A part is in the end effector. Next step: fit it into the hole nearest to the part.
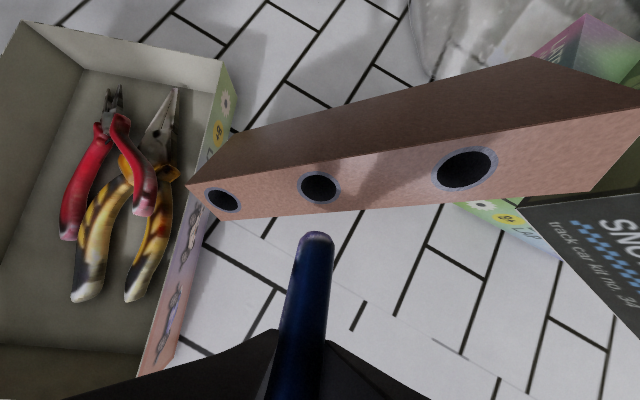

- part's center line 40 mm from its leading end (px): (296, 363)
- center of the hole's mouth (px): (318, 189)
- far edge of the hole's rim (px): (316, 201)
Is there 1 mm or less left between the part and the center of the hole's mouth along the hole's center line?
no
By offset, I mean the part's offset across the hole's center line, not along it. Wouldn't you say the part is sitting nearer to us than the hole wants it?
No
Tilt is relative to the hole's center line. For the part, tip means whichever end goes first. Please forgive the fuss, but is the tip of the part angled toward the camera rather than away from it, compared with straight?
Yes
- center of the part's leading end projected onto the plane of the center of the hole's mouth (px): (324, 201)
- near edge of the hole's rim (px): (321, 175)
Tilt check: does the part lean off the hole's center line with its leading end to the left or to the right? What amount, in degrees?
left, 0.8 deg
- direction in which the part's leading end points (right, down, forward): [0.15, -0.77, 0.62]
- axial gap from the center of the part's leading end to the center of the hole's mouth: 18.7 mm
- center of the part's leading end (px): (318, 235)
